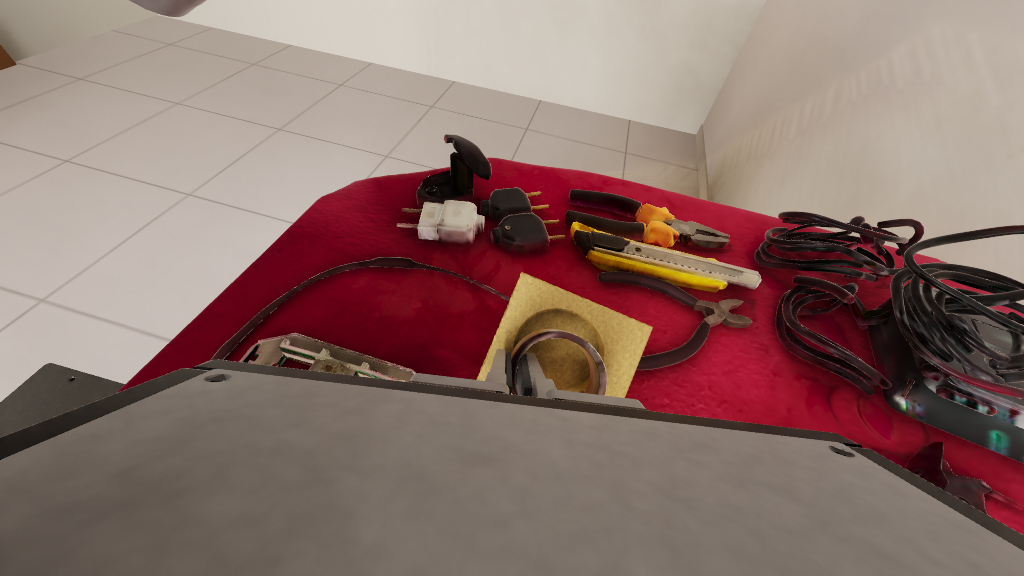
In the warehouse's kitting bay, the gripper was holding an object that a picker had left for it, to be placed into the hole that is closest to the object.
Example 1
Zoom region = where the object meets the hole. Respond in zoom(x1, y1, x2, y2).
zoom(430, 270, 620, 460)
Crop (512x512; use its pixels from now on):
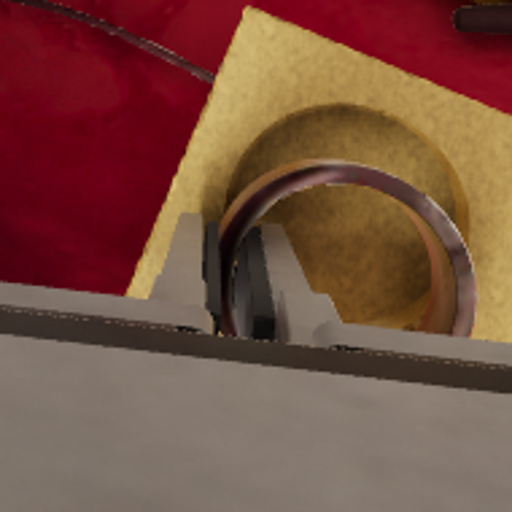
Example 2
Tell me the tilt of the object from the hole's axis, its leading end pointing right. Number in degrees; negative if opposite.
0
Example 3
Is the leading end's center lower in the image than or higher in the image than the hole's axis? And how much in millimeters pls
Lower, 9.2 mm
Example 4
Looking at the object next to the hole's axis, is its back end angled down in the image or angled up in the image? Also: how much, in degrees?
0 deg
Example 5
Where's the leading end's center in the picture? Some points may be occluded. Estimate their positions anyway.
x=331, y=273
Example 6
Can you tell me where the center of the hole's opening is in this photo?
x=347, y=220
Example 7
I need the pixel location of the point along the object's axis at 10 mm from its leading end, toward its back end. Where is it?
x=339, y=283
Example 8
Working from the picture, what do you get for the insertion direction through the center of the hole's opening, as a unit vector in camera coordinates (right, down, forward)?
[-0.02, 0.04, 1.00]
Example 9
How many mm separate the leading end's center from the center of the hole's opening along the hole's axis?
Hard to tell from nearly end-on: probably 0 to 19 mm. A side view would settle it.
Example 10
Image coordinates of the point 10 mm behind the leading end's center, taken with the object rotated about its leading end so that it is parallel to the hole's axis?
x=338, y=283
